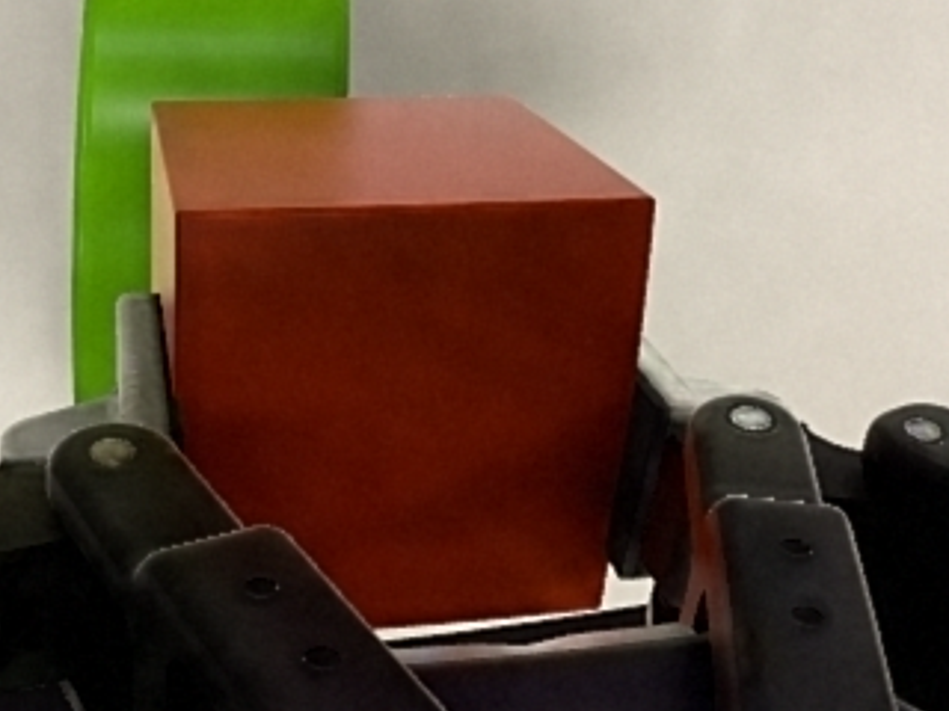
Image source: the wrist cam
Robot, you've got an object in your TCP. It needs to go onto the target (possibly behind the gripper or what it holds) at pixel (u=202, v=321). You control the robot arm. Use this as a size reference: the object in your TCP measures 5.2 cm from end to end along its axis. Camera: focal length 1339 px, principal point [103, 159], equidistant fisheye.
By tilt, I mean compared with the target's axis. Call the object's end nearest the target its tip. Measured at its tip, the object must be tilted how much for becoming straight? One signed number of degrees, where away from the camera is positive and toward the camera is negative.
-6.5°
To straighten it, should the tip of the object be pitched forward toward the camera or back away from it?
The tip should be pitched forward toward the camera.
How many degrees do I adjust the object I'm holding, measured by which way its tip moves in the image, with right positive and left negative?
7.0°
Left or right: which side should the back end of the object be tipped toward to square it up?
Left
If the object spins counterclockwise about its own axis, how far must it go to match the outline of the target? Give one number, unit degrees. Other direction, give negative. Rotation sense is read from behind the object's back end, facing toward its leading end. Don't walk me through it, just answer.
-1.7
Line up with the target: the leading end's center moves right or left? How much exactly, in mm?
Left, 18.7 mm
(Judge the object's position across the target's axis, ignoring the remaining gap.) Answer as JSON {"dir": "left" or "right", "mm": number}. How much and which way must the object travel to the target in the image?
{"dir": "left", "mm": 18.7}
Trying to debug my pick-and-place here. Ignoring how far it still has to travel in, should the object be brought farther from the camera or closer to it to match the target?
Farther
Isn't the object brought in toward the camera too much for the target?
Yes
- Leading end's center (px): [330, 271]
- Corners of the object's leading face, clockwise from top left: [149, 100], [511, 94], [488, 423], [152, 438]
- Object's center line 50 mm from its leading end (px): [407, 425]
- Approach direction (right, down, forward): [0.11, -0.36, 0.93]
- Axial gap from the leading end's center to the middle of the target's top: 9.3 mm
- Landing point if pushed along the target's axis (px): [327, 244]
